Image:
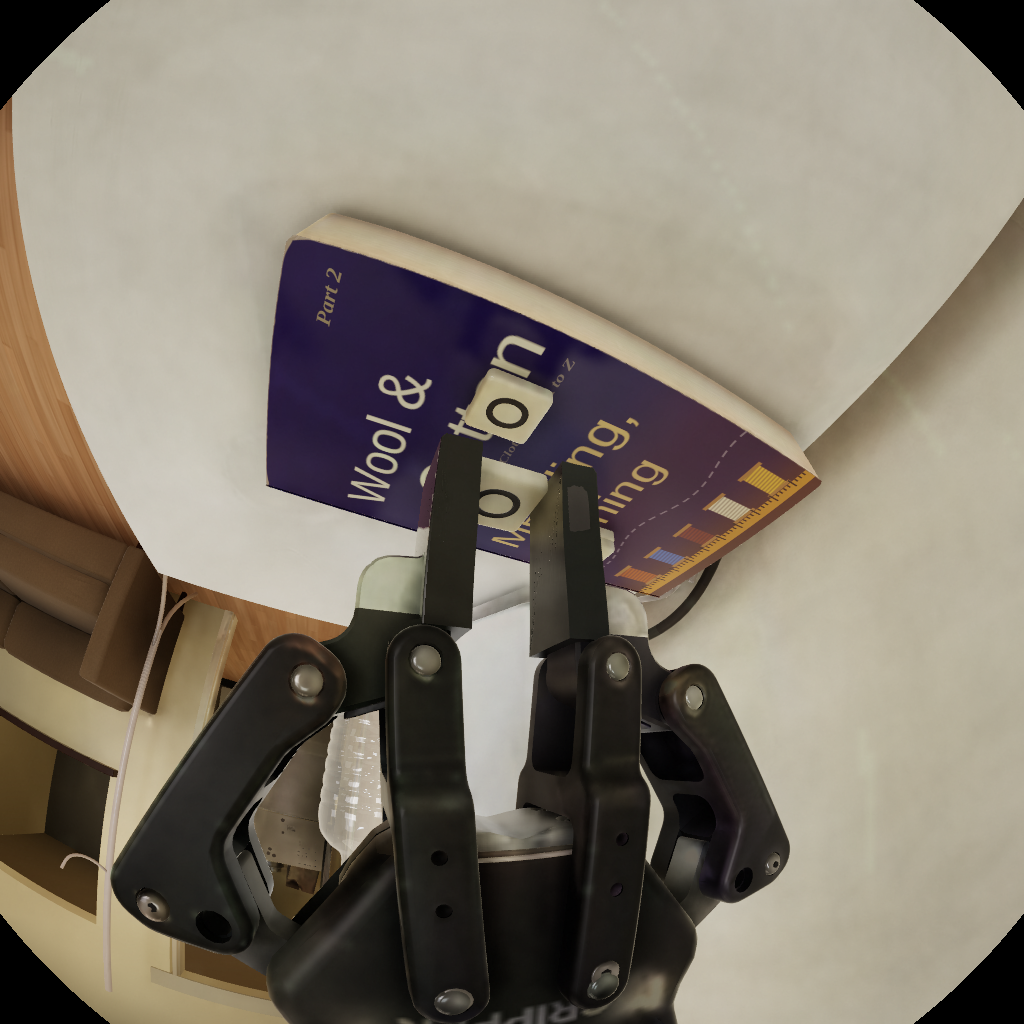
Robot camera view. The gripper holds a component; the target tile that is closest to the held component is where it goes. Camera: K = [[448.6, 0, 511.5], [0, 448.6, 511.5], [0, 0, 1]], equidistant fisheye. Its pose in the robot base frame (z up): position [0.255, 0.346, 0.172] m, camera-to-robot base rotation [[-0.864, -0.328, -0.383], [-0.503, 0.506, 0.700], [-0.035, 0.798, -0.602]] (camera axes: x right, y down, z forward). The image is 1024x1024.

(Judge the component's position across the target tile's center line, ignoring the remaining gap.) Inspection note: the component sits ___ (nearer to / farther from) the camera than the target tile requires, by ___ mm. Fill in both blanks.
Farther from, 2.7 mm
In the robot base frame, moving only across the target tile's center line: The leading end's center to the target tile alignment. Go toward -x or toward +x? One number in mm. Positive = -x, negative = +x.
+0.3
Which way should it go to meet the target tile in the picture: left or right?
Right
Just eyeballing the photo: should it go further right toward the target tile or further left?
It should go further right.
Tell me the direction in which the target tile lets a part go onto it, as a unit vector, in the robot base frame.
[0.00, 0.00, -1.00]
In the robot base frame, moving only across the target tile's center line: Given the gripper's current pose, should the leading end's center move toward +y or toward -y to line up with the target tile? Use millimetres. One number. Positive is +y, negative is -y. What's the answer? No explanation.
-3.2
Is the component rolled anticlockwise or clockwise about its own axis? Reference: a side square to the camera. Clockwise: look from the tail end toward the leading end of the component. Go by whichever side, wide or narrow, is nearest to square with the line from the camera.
Clockwise
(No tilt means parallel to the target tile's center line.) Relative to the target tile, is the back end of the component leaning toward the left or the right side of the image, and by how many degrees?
Toward the right side, 4 degrees
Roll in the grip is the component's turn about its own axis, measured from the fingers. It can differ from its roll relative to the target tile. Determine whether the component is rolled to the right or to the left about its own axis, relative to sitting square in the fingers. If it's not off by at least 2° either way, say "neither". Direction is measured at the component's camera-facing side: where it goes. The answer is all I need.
Right
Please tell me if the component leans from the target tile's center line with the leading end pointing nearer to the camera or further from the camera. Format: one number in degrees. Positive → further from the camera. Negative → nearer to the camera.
+1
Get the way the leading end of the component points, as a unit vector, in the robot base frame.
[0.06, 0.05, -1.00]
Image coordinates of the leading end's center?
(495, 490)
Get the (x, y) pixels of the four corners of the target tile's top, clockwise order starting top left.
(489, 374), (555, 401), (523, 447), (462, 425)
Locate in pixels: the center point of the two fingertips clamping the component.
(506, 475)
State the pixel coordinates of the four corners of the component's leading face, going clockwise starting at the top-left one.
(472, 453), (549, 475), (514, 521), (444, 504)
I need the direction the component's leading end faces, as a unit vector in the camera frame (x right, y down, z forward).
[-0.04, -0.79, 0.61]
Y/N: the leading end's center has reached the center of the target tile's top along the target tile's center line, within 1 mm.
No
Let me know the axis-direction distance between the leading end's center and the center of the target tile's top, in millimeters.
25.3 mm
